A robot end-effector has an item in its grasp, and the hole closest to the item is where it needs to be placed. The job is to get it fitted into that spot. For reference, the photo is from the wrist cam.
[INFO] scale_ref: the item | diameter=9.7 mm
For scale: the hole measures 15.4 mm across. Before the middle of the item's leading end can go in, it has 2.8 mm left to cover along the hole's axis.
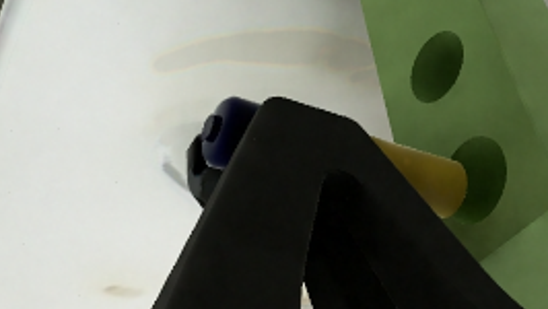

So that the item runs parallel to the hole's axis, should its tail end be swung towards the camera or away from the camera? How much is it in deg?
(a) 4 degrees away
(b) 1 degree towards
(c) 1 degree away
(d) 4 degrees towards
d
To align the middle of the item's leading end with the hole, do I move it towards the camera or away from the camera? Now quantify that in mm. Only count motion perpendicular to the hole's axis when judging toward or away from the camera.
Towards, 1.6 mm
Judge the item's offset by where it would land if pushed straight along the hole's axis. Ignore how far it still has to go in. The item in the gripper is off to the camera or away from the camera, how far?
Away from the camera, 1.6 mm.
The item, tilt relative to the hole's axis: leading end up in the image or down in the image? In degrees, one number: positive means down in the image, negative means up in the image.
-1
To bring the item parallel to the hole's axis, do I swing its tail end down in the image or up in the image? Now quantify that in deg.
Up, 1 degree
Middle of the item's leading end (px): [451, 189]
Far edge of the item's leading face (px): [435, 184]
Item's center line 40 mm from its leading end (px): [222, 130]
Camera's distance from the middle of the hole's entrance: 11.2 cm
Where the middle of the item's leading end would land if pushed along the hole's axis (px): [462, 192]
